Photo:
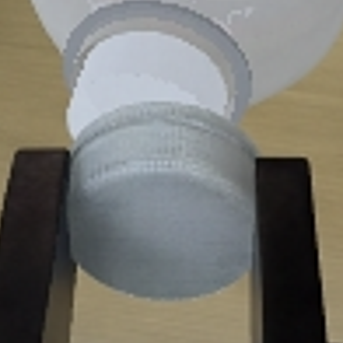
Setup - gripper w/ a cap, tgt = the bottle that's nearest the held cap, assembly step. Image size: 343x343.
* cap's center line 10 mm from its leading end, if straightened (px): (152, 231)
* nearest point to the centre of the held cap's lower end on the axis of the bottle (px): (134, 156)
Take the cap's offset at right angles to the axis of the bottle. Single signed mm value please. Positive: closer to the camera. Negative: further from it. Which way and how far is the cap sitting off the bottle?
-1.9
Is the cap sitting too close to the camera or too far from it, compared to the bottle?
Too far
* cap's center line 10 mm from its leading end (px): (162, 231)
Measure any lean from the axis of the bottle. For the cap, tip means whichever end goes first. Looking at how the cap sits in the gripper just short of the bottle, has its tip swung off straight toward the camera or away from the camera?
Its tip has swung 2° away from the camera.
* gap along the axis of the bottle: 4.8 mm
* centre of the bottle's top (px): (141, 131)
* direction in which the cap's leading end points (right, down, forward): [0.07, -0.54, 0.84]
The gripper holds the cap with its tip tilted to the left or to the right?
The tip is tilted to the left.
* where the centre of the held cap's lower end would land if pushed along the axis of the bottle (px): (171, 148)
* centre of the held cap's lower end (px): (165, 174)
